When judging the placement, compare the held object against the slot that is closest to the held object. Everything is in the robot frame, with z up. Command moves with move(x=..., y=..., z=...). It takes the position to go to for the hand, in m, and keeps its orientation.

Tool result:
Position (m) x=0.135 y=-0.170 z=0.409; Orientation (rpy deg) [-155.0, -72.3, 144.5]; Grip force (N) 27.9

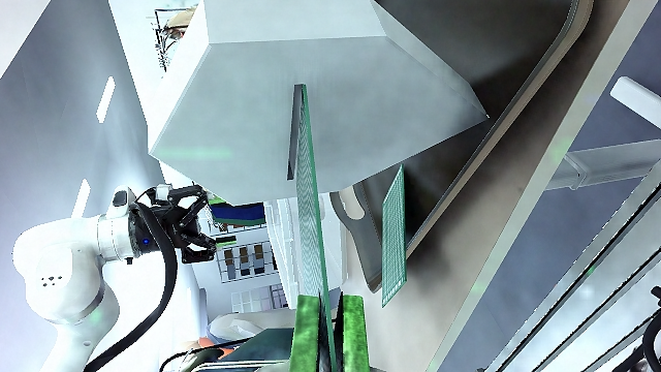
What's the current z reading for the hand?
0.409 m
